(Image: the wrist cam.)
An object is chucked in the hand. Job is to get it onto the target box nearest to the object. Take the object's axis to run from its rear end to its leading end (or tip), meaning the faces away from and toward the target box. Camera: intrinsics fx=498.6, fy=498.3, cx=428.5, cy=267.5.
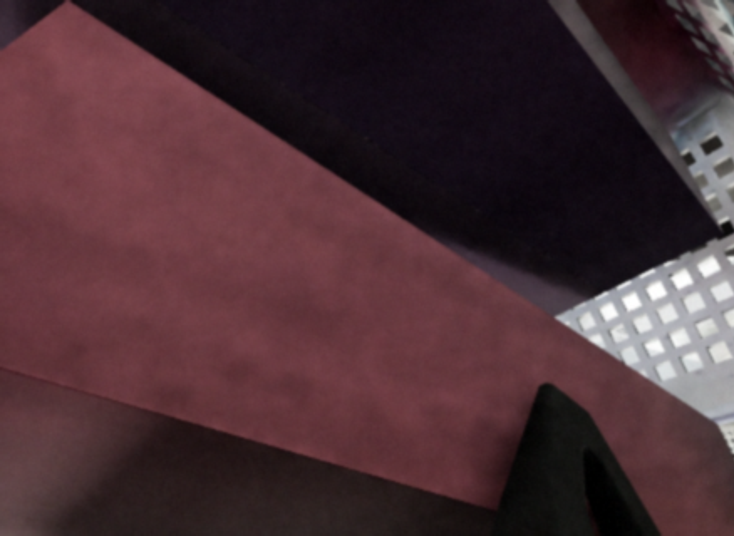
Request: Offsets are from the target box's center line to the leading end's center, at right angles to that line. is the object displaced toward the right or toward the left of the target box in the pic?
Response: toward the right
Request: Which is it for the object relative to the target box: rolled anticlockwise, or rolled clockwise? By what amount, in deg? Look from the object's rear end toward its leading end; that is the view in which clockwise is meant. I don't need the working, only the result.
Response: 2° anticlockwise
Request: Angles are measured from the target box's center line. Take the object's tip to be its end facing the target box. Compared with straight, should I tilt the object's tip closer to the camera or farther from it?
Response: Closer to the camera.
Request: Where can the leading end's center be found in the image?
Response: (465, 354)
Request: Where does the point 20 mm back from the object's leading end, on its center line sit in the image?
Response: (475, 419)
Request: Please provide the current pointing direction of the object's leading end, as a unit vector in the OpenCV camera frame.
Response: [-0.07, -0.71, 0.70]
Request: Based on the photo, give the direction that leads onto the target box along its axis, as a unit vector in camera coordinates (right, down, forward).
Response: [-0.11, -0.83, 0.54]
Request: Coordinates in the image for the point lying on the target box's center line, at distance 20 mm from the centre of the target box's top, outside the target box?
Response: (391, 281)
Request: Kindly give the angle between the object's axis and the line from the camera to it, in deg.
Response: 56
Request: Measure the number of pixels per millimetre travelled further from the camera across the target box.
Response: 1.8
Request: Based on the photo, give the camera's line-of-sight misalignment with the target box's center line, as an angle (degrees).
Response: 52
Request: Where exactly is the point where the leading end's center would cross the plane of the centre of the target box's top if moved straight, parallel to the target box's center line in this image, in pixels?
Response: (444, 222)
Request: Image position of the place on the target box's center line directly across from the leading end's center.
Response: (397, 364)
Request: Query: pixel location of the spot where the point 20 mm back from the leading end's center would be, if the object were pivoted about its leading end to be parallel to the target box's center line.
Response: (477, 425)
